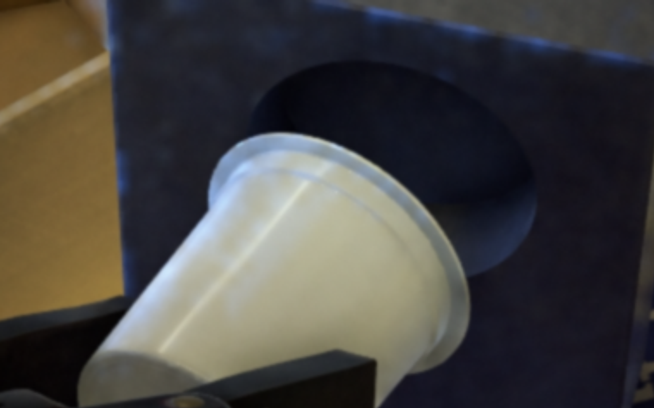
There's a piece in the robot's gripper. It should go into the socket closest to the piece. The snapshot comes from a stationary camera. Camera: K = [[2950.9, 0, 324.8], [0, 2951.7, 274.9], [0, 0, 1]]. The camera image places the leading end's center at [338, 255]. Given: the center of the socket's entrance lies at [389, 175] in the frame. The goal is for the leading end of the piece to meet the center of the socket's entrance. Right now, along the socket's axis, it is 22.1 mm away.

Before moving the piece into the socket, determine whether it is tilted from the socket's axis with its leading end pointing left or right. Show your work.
Leading end at [338, 255]
20 mm back along its center line: [272, 335]
If it were straight, that would be at [305, 346]
The difference has a component of 34.5 px left
At about 6.49 px/mm, that's 34.5 / 6.49 = 5.3 mm
Its tail end leans asin(5.3 / 20) = 15° that way, so its leading end points right
Final answer: Right
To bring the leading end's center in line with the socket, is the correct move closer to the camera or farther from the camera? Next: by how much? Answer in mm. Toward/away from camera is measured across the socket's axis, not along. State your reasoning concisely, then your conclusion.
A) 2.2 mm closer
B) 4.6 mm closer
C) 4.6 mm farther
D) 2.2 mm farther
Leading end at [338, 255], socket at [389, 175]
Gap along the axis ≈ 22.1 mm
Pushed straight in, it lands at [373, 159]
Its miss has a component of 9.3 px closer to the camera
Scale that way ≈ 4.21 px/mm
Offset = 9.3 / 4.21 = 2.2 mm
Final answer: D
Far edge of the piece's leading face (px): [309, 341]
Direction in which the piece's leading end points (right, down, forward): [0.51, -0.62, 0.59]
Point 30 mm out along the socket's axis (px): [342, 306]
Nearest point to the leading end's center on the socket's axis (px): [355, 271]
